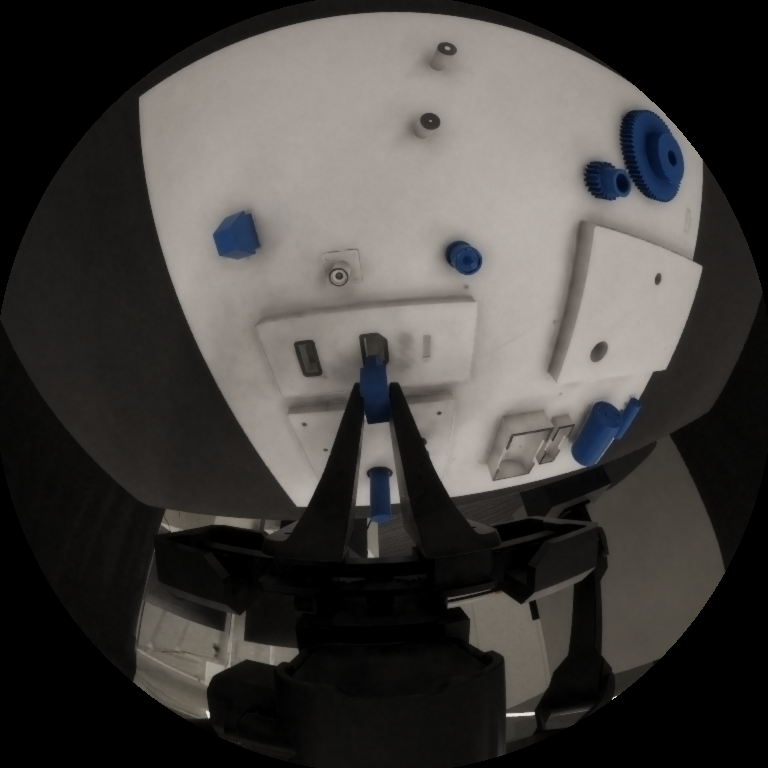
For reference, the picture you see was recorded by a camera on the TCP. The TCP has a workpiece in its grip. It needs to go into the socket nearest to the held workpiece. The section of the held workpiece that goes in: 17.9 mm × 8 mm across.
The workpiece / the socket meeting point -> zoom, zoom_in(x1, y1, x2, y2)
zoom_in(330, 310, 440, 420)
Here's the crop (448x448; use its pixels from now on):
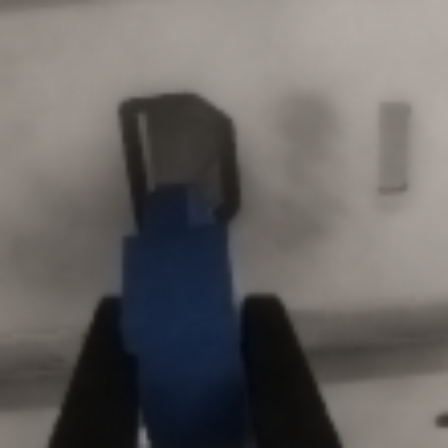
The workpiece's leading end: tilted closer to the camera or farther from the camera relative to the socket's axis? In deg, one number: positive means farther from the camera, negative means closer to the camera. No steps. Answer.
0
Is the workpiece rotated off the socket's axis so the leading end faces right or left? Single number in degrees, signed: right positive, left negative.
-1
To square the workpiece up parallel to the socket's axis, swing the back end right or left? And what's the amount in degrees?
Left, 1°
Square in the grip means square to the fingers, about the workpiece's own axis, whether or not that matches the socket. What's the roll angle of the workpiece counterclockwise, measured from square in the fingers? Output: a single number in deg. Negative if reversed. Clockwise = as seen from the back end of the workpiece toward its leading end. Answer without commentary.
8
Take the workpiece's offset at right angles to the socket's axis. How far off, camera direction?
5.9 mm too far from the camera.
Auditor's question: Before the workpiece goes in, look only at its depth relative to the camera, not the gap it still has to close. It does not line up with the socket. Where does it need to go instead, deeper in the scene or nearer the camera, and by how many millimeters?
Nearer the camera, 5.9 mm
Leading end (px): (185, 246)
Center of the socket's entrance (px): (182, 170)
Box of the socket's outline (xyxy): [138, 110, 223, 230]
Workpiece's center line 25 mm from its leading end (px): (192, 380)
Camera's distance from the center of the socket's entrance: 14.3 cm
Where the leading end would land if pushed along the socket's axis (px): (184, 208)
